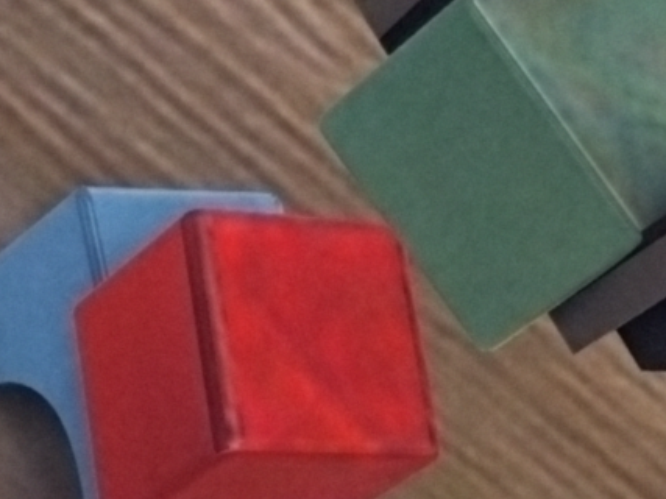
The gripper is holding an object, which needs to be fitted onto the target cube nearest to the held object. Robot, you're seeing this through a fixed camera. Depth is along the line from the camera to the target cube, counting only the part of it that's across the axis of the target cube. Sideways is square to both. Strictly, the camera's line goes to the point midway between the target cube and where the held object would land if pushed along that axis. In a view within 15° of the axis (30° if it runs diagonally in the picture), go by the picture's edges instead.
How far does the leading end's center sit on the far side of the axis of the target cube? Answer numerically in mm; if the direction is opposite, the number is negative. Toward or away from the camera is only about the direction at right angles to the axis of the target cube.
7.0
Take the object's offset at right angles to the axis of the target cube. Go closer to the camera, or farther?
Closer.
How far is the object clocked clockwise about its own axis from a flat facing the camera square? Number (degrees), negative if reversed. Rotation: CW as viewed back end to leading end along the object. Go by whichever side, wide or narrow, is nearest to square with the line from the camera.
2
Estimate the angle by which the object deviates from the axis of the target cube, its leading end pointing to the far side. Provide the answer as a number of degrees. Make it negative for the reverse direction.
-1
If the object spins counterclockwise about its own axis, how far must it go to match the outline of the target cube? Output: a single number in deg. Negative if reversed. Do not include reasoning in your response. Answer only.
-33
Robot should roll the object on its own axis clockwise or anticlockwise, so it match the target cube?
clockwise
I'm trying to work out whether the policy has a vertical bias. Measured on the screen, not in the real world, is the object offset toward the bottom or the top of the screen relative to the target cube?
Top
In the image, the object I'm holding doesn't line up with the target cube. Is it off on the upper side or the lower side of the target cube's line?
upper
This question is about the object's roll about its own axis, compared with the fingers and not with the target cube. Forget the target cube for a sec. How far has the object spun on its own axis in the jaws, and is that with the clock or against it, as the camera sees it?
6 degrees against the clock
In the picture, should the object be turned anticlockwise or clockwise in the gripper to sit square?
clockwise
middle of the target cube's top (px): (324, 330)
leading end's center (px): (476, 183)
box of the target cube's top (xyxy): [195, 198, 449, 459]
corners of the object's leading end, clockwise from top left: (305, 121), (472, 16), (635, 241), (479, 360)
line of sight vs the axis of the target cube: 40 degrees
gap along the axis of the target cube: 26.5 mm
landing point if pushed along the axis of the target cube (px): (344, 278)
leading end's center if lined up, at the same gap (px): (455, 237)
